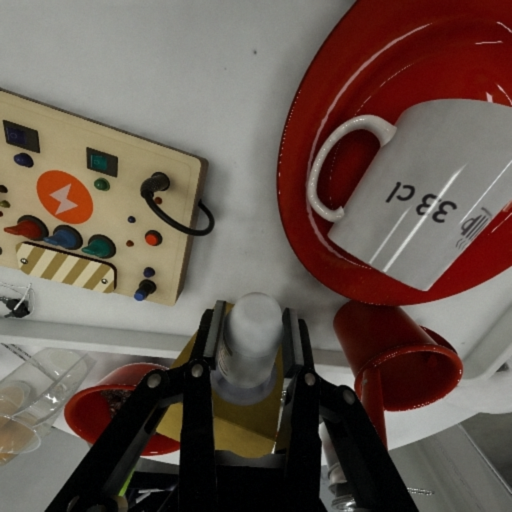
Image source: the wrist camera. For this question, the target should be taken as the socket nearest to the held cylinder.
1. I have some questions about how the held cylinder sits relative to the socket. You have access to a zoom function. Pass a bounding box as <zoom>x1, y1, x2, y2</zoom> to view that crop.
<zoom>130, 220, 340, 430</zoom>
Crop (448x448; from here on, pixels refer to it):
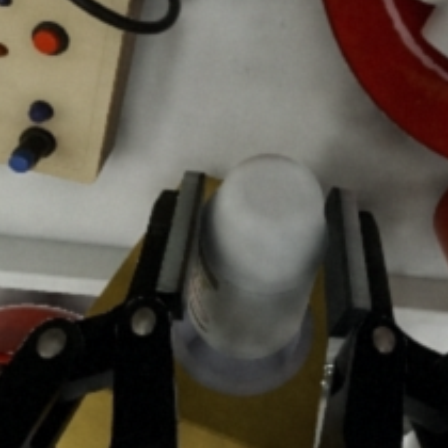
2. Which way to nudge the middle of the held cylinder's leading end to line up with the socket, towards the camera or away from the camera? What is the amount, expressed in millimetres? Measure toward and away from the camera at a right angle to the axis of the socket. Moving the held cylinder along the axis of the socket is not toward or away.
towards, 3.6 mm
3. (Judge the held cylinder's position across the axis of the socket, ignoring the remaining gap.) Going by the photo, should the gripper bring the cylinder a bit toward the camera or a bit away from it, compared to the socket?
A bit toward the camera, 3.6 mm.
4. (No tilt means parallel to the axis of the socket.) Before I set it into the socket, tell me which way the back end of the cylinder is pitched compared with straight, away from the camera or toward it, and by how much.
Toward the camera by 17°
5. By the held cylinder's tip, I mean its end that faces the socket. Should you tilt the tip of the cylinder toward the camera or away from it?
toward
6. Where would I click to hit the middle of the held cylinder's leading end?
[247, 291]
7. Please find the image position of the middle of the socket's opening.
[241, 315]
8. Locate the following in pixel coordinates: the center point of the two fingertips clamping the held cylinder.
[266, 191]
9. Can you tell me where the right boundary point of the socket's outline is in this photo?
[301, 327]
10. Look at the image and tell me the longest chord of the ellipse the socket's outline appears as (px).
123 px
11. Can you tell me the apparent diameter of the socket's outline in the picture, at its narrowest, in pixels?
113 px
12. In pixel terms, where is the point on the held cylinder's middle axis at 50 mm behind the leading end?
[265, 224]
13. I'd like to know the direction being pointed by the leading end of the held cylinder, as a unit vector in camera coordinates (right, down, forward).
[-0.14, 0.74, 0.66]
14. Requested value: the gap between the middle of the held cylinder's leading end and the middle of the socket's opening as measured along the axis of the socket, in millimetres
9.1 mm
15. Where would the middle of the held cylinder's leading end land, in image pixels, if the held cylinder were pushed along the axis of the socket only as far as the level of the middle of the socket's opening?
[244, 307]
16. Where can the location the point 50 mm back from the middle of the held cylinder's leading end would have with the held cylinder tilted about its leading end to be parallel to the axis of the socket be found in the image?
[265, 187]
